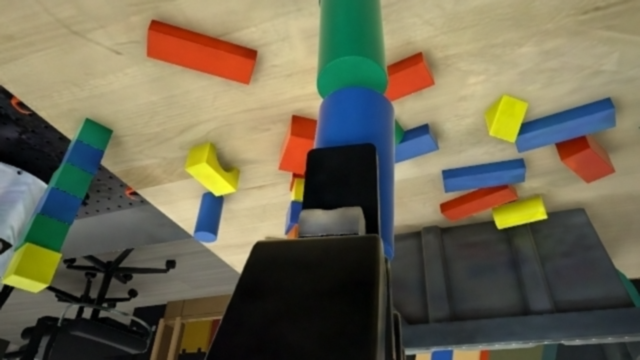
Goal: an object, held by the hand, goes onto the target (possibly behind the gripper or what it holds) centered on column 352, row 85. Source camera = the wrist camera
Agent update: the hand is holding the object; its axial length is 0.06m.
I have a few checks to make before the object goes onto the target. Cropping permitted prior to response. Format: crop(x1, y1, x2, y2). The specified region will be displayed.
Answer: crop(280, 10, 420, 150)
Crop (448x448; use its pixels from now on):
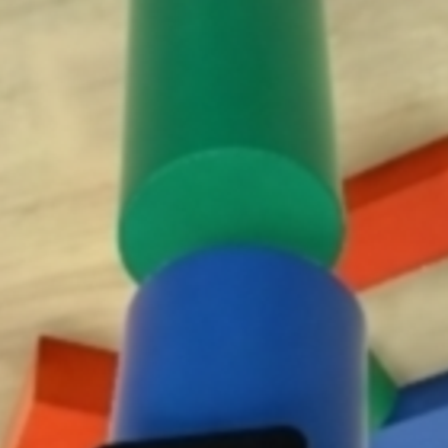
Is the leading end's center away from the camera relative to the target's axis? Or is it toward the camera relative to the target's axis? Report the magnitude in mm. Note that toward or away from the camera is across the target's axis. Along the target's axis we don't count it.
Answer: toward, 0.5 mm
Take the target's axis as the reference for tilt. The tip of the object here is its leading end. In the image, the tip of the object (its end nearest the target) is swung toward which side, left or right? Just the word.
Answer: right
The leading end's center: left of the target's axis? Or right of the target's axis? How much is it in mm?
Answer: right, 1.6 mm
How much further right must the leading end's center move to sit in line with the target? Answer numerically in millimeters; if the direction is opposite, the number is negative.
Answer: -1.6
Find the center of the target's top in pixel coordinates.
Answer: [230, 242]
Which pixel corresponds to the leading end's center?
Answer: [245, 332]
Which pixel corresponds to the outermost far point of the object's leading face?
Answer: [246, 410]
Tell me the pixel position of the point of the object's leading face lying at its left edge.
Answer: [125, 329]
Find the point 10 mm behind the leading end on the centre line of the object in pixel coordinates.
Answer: [240, 394]
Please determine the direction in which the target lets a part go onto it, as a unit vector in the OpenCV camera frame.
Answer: [0.03, -0.81, 0.58]
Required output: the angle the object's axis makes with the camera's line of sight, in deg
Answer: 47 degrees
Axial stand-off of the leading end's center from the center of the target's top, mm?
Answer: 16.5 mm
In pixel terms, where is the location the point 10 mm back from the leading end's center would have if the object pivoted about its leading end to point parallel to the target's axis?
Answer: [246, 394]
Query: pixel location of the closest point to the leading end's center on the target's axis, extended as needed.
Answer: [232, 335]
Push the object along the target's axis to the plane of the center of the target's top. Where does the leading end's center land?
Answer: [243, 239]
